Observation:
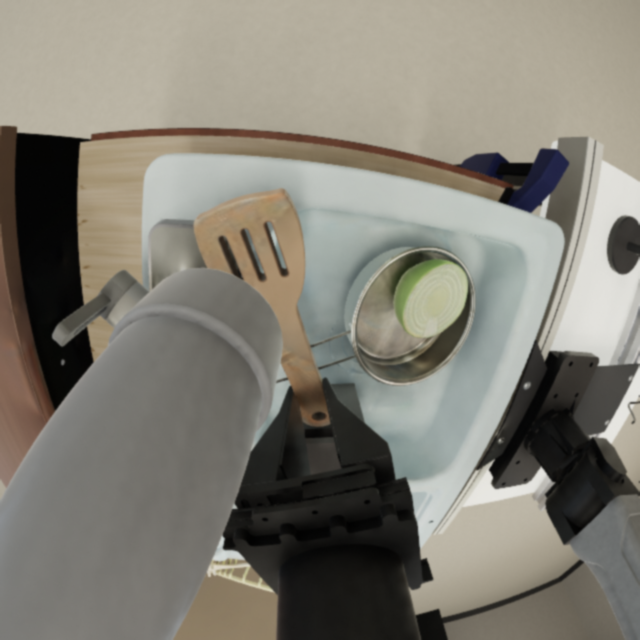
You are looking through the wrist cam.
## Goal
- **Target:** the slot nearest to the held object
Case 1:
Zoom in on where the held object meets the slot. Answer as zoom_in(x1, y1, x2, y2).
zoom_in(230, 260, 440, 470)
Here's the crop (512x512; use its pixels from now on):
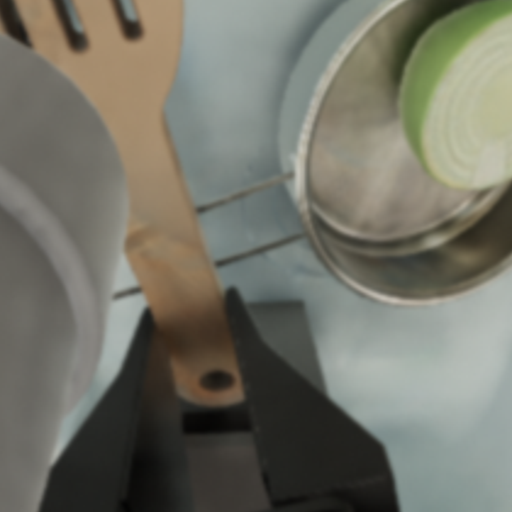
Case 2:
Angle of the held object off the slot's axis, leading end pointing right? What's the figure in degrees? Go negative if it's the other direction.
13
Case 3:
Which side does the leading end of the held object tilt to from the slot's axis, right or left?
Right
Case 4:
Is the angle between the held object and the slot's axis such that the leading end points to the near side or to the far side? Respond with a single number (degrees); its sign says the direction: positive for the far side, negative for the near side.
16
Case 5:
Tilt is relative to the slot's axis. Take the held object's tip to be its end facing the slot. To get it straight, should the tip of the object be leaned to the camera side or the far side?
Lean it 16° to the camera side.
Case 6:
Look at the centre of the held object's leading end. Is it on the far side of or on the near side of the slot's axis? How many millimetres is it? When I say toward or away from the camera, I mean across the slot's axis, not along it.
Far side, 4.8 mm
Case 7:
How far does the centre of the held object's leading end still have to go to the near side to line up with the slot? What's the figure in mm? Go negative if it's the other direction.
4.8
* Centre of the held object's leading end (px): (227, 395)
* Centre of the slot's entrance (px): (230, 421)
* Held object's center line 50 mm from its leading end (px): (182, 285)
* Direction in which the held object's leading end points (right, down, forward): [0.22, 0.75, 0.62]
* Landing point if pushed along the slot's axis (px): (227, 410)
